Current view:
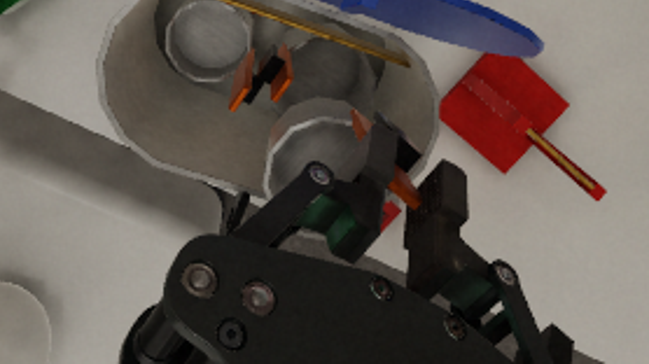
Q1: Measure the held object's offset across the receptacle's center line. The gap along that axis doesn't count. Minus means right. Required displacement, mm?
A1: -8 mm
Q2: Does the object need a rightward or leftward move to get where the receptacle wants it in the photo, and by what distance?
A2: Rightward, 8 mm
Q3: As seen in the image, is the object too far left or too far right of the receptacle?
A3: Too far left
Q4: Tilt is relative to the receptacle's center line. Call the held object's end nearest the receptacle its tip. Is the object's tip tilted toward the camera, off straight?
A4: No.
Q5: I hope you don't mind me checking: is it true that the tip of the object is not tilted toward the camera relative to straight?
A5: Yes
